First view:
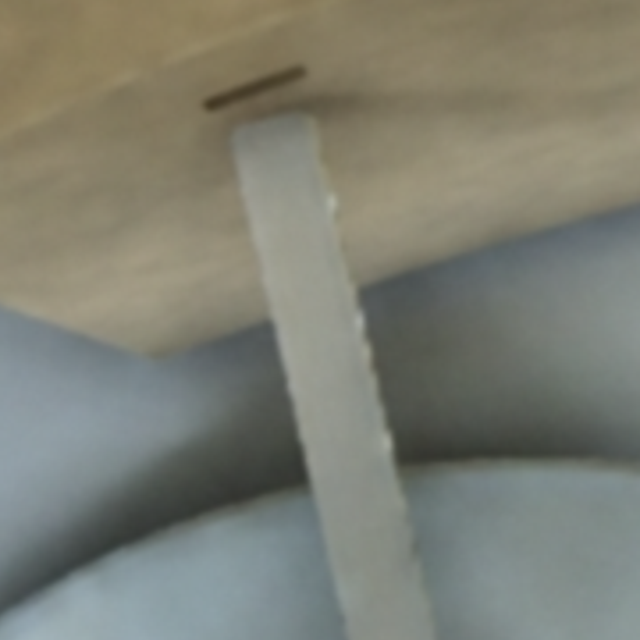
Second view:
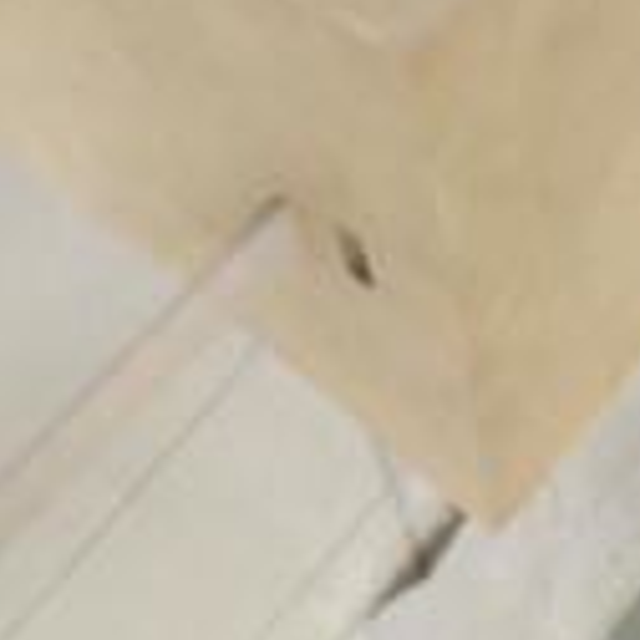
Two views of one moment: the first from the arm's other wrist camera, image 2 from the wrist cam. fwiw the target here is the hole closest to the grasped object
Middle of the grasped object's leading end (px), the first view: (270, 120)
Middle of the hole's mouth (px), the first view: (254, 88)
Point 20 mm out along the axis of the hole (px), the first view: (356, 387)
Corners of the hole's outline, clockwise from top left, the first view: (198, 102), (302, 63), (309, 75), (208, 113)
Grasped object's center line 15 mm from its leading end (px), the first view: (320, 340)
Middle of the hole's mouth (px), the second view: (353, 255)
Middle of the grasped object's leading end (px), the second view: (288, 222)
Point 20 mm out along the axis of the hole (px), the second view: (127, 516)
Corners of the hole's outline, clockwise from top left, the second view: (330, 217), (360, 239), (375, 292), (347, 271)
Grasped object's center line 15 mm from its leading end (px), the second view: (113, 400)
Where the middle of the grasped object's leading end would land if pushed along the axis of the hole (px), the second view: (296, 212)
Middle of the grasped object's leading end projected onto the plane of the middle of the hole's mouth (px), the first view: (266, 110)

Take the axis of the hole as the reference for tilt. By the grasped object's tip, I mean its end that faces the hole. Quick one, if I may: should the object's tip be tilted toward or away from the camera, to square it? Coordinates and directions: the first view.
Away

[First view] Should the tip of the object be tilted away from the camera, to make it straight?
Yes

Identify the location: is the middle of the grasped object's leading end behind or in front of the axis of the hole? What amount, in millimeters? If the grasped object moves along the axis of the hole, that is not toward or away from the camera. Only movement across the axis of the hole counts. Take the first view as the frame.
4.3 mm behind

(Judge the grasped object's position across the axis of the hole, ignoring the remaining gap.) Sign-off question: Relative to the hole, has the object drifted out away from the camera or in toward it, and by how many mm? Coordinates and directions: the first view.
Out away from the camera, 4.3 mm

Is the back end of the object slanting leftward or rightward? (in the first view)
It slants leftward.

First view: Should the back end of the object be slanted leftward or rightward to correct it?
It should be slanted rightward.

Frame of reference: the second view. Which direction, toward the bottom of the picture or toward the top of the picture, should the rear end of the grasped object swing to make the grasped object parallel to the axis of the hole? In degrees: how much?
3.2° down

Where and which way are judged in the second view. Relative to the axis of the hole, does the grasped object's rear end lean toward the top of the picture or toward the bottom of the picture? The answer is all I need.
Up
